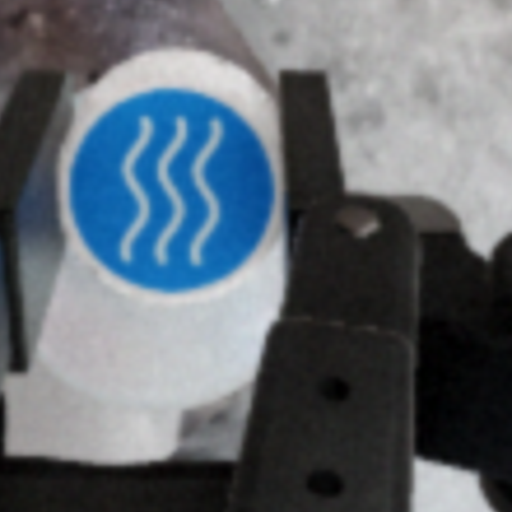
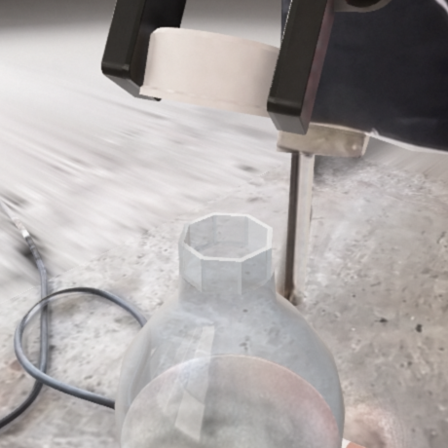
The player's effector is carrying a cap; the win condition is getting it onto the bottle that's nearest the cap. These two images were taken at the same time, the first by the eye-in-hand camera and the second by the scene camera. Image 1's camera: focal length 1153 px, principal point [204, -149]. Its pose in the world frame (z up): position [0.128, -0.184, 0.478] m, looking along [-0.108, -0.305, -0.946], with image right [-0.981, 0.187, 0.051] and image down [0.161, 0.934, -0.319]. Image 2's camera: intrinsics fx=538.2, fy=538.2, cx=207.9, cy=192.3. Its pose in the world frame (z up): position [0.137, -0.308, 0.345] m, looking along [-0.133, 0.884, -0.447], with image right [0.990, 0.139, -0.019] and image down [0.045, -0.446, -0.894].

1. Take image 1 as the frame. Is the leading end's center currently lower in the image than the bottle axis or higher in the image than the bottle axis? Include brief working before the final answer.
Leading end at [177, 160], bottle at [167, 230]
Gap along the axis ≈ 38.3 mm
Pushed straight on, it lands at [170, 174]
Its miss has a component of 55.6 px up in the image
Scale that way ≈ 6.09 px/mm
Offset = 55.6 / 6.09 = 9.1 mm
Final answer: Higher
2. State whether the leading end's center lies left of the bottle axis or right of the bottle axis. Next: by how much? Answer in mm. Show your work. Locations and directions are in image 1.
Leading end at [177, 160], bottle at [167, 230]
Gap along the axis ≈ 38.3 mm
Pushed straight on, it lands at [170, 174]
Its miss has a component of 3.2 px right
Scale that way ≈ 5.83 px/mm
Offset = 3.2 / 5.83 = 0.5 mm
Final answer: 0.5 mm right
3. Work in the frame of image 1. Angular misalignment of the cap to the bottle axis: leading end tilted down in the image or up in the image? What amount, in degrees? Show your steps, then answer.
Leading end at [177, 160]
10 mm back along its center line: [172, 181]
If it were straight, that would be at [179, 155]
The difference has a component of 25.6 px down in the image
At about 7.79 px/mm, that's 25.6 / 7.79 = 3.3 mm
Its rear end leans asin(3.3 / 10) = 19° that way, so its leading end points up in the image
Final answer: 19 degrees up
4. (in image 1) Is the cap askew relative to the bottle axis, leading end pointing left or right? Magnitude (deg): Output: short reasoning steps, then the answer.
Leading end at [177, 160]
10 mm back along its center line: [172, 181]
If it were straight, that would be at [179, 155]
The difference has a component of 6.8 px left
At about 7.52 px/mm, that's 6.8 / 7.52 = 0.9 mm
Its rear end leans asin(0.9 / 10) = 5° that way, so its leading end points right
Final answer: 5 degrees right
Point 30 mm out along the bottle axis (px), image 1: [171, 228]
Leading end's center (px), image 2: [211, 106]
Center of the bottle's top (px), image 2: [226, 235]
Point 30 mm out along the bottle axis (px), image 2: [225, 128]
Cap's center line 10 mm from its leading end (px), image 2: [219, 60]
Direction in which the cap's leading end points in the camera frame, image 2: [-0.17, 0.97, 0.17]
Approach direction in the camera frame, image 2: [0.02, 0.89, 0.45]
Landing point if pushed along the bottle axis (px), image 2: [213, 252]
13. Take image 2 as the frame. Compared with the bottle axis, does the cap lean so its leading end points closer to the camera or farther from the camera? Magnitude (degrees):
17 degrees closer
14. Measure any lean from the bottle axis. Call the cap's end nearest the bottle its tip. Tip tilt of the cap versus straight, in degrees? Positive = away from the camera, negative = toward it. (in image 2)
-17°
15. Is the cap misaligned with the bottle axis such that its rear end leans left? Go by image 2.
No
